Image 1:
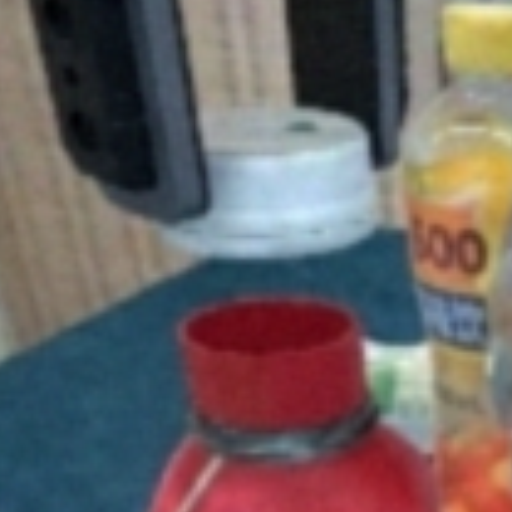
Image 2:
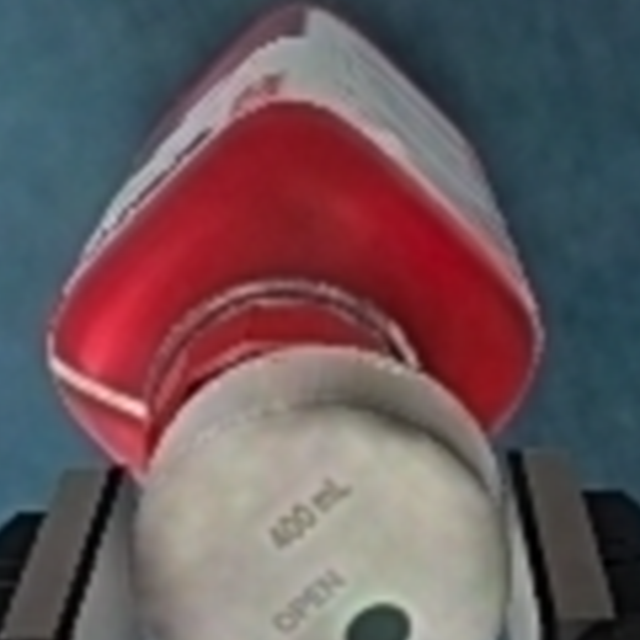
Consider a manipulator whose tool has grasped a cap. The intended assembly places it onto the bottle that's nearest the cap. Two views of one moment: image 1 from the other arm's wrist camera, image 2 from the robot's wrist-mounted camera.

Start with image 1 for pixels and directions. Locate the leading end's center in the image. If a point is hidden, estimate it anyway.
(269, 225)

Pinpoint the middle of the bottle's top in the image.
(270, 326)

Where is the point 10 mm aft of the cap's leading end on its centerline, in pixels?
(261, 171)

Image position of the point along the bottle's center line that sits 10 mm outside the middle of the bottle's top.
(262, 275)

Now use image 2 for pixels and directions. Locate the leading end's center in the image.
(324, 512)

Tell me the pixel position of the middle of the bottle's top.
(282, 470)

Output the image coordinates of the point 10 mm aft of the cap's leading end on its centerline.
(321, 551)

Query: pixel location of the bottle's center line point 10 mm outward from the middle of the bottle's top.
(280, 504)

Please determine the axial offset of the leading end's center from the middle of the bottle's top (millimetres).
18

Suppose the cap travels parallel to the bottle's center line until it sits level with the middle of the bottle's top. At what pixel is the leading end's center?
(325, 450)

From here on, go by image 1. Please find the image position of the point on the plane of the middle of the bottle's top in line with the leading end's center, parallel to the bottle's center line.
(282, 316)

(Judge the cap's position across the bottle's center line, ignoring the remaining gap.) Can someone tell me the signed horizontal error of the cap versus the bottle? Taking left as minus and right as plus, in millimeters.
+3 mm

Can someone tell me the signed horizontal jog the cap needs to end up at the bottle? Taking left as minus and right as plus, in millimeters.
-3 mm

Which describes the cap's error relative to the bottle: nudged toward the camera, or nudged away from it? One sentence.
It's nudged away from the camera.

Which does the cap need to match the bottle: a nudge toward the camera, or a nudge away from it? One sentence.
It needs a nudge toward the camera.
